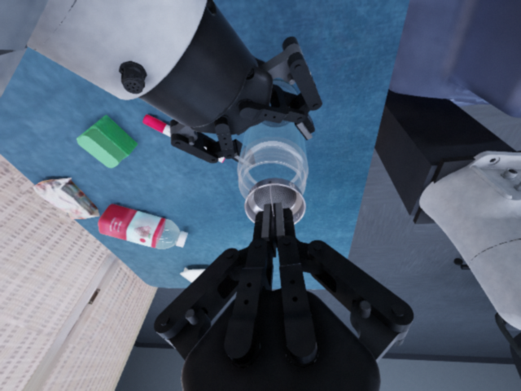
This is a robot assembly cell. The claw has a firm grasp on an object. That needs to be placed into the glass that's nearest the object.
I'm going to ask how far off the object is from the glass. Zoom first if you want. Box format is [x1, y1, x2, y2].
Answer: [240, 130, 360, 250]
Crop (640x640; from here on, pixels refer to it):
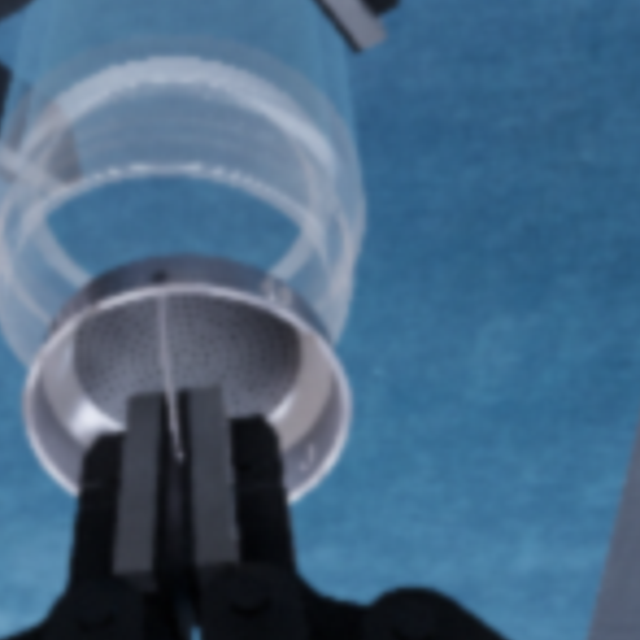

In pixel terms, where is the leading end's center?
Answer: (186, 358)

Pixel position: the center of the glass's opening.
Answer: (168, 307)

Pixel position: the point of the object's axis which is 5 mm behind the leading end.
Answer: (186, 378)

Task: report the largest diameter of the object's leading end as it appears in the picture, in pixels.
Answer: 255 px

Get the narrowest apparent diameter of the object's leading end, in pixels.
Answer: 197 px

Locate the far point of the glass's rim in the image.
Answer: (164, 415)

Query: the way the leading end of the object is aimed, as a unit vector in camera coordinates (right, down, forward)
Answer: [0.06, -0.63, 0.78]

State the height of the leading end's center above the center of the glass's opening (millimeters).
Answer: 12.4 mm

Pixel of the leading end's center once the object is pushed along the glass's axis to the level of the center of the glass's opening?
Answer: (188, 307)

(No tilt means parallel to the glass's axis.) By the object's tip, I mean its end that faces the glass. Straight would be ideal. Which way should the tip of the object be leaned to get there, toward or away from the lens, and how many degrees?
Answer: Toward the lens, 6.0°

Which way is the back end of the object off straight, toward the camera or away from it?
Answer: Toward the camera, by 6.0°.

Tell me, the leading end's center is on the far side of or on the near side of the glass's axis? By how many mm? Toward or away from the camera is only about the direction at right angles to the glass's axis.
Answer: 0.0 mm

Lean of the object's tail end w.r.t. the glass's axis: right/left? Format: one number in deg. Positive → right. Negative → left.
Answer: +0.8

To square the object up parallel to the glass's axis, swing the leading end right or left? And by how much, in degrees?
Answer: Right, 0.8°

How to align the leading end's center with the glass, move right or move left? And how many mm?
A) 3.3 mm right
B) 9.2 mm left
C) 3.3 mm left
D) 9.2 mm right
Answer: C

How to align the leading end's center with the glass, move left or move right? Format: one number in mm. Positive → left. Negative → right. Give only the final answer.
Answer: +3.3
